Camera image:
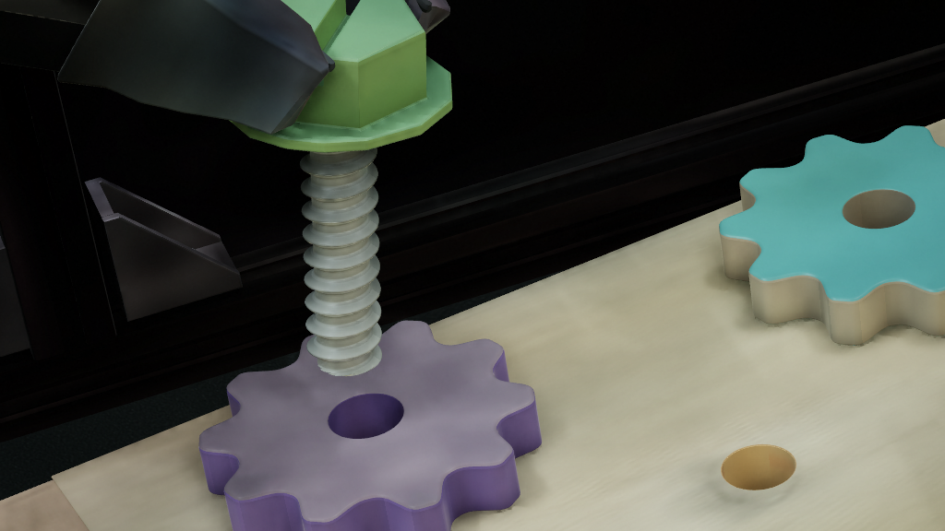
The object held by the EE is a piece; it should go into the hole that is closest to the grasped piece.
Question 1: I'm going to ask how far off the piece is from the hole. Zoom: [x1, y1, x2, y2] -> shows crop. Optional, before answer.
[130, 40, 610, 520]
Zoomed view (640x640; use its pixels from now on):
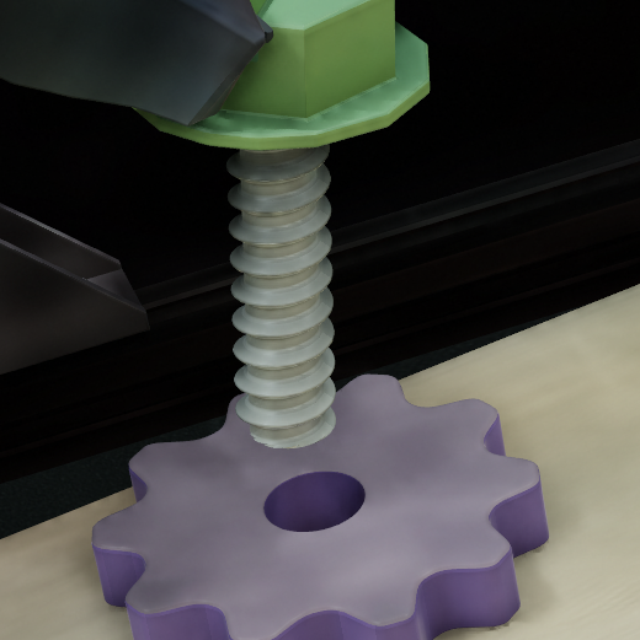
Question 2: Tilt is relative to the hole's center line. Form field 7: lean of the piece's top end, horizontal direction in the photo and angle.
Right, 8°
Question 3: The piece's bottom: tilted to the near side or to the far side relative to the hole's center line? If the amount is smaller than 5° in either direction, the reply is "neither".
neither
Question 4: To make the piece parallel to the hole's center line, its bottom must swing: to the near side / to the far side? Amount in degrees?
2° to the far side
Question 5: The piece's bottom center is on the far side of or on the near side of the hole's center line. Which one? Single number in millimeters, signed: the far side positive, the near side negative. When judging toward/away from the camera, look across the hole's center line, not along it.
1
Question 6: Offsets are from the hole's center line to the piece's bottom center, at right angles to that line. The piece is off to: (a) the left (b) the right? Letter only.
a
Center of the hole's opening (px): [314, 500]
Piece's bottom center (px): [290, 427]
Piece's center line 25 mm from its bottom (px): [285, 239]
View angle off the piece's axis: 59°
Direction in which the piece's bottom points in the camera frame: [0.01, 0.87, 0.49]
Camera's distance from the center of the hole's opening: 51.4 cm
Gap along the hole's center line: 10 mm
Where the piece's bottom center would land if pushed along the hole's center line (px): [304, 496]
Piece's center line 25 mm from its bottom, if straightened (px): [255, 248]
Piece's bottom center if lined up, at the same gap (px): [300, 431]
